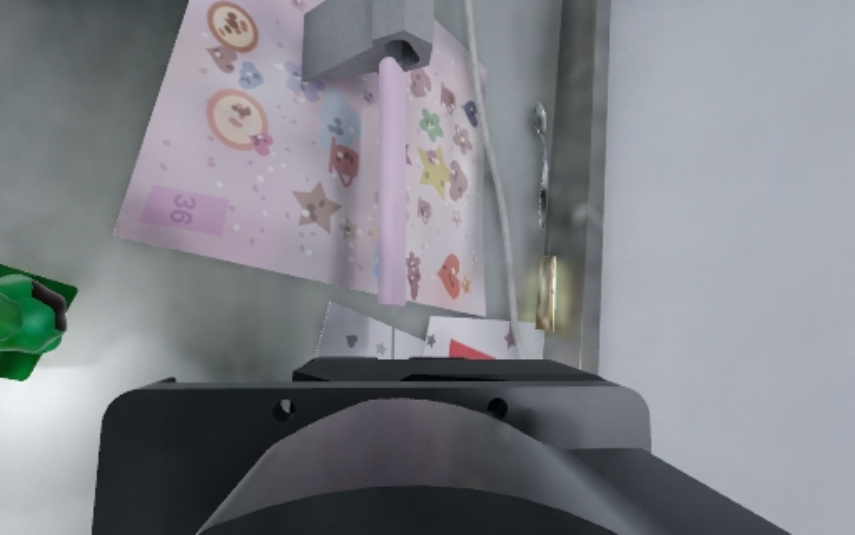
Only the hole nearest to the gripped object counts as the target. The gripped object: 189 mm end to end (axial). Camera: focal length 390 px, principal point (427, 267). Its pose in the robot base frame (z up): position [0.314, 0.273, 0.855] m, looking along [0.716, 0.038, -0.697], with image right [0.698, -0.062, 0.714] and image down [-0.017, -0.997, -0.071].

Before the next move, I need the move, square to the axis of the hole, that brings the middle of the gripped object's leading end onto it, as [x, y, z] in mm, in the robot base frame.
[4.9, -0.5, 0.8]

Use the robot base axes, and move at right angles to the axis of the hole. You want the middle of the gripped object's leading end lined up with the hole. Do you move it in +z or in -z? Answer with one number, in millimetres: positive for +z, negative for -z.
0.8

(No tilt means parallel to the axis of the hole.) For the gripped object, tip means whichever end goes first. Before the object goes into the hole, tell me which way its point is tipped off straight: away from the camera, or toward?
Away

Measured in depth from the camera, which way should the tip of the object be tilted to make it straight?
Toward the camera

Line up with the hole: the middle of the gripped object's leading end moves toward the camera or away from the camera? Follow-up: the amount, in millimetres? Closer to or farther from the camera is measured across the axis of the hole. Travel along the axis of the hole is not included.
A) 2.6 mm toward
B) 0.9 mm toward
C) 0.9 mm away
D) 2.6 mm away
D

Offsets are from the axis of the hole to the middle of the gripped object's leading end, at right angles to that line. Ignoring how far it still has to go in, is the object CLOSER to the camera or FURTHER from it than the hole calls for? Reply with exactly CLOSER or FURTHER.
CLOSER

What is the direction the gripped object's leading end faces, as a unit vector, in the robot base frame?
[0.11, 0.99, -0.03]

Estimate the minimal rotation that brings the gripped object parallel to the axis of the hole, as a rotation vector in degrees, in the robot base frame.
[1, 0, 1]

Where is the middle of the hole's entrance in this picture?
(402, 53)

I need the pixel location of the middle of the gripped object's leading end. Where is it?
(392, 65)

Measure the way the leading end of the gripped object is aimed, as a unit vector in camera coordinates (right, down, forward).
[0.00, -0.99, 0.14]

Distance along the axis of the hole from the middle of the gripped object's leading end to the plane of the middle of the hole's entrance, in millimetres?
7.7 mm

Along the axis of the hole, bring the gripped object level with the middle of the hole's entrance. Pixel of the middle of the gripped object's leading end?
(393, 49)

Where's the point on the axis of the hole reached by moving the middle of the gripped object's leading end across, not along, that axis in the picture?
(402, 69)

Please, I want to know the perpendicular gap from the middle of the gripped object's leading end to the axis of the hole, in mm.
4.9 mm
